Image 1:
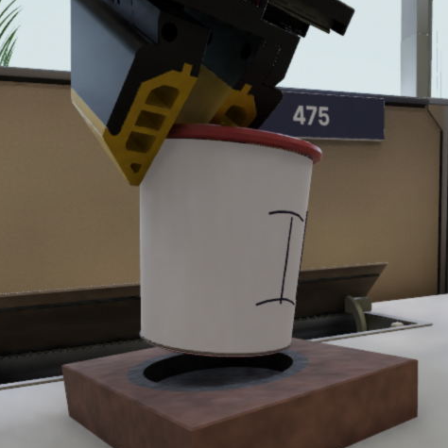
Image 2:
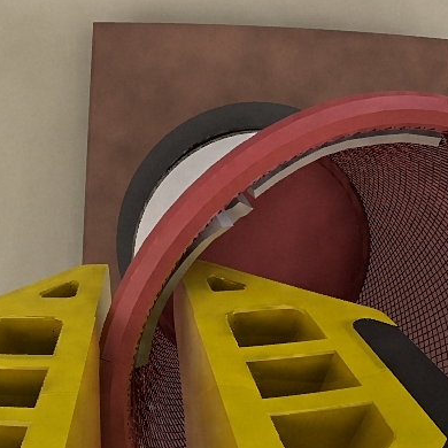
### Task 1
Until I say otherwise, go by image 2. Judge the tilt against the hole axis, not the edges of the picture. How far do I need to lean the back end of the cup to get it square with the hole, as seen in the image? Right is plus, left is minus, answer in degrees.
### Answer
-5°

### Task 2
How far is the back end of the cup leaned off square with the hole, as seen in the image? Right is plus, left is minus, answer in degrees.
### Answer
5°

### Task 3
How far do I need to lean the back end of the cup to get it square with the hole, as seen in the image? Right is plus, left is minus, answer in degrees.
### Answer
-5°

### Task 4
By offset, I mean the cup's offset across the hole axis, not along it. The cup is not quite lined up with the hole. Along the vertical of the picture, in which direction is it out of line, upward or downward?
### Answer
Downward

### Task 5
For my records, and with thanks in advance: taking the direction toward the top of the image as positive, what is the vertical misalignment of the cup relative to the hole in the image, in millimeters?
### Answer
-2.8 mm

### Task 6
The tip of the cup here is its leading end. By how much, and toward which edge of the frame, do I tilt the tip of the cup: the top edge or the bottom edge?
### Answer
6° toward the bottom edge

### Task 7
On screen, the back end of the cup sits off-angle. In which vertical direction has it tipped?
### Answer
Down

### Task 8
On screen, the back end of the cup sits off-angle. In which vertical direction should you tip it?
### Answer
Up

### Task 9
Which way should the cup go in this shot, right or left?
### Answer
It should go right.

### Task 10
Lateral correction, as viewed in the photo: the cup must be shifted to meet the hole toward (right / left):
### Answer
Right
